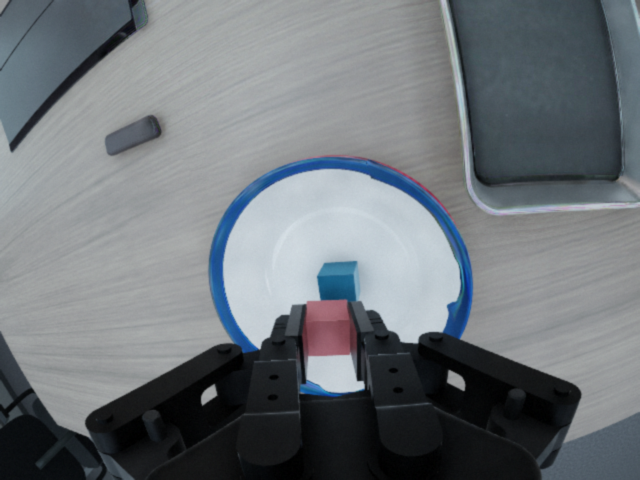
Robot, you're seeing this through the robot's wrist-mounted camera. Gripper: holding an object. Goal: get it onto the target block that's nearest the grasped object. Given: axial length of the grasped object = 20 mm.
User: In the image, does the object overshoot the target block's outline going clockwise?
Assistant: Yes.

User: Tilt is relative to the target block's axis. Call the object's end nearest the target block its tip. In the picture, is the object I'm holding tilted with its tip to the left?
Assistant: Yes

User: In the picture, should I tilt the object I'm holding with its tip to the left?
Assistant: No

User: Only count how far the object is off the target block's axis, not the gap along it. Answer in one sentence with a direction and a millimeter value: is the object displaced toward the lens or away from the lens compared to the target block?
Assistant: It is displaced 7.5 mm away from the lens.

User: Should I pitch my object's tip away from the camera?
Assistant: No.
